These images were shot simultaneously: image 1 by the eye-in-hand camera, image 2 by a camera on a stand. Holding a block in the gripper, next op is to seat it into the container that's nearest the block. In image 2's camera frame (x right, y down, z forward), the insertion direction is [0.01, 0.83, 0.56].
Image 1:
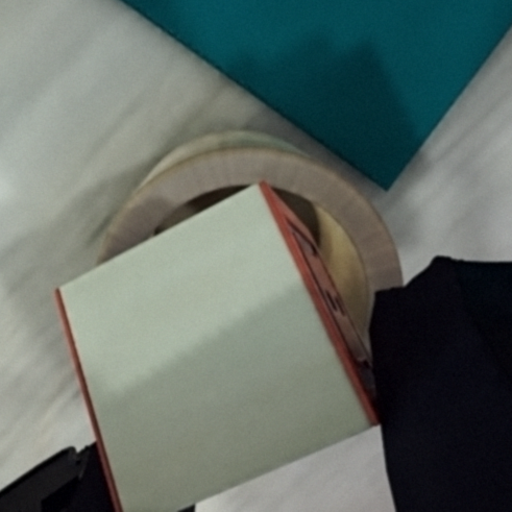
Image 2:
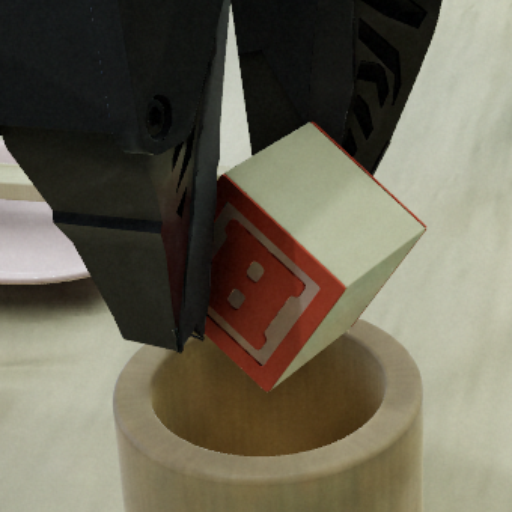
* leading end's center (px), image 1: [262, 353]
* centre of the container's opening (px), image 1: [248, 304]
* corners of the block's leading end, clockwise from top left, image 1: [150, 308], [308, 229], [395, 406], [212, 485]
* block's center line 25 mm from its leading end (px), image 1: [207, 349]
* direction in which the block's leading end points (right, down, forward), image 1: [0.33, 0.29, 0.90]
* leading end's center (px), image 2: [253, 306]
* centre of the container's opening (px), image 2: [268, 383]
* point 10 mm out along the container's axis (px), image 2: [265, 339]
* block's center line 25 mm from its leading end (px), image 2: [317, 215]
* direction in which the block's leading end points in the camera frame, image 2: [-0.49, 0.62, 0.61]
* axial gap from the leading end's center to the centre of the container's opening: 1.67 cm
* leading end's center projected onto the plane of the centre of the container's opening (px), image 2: [258, 380]
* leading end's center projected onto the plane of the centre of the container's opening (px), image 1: [254, 314]
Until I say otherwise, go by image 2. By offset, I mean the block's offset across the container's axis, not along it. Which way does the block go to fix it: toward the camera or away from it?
Toward the camera, 1.2 mm.
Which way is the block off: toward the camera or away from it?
Away from the camera, 1.2 mm.
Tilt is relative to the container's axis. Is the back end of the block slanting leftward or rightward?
It slants rightward.
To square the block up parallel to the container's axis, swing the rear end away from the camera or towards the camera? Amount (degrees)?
away, 14°
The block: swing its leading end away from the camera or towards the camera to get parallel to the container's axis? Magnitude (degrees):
towards, 14°
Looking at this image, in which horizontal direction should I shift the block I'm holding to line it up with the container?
To the right.
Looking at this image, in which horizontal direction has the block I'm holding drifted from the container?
To the left.
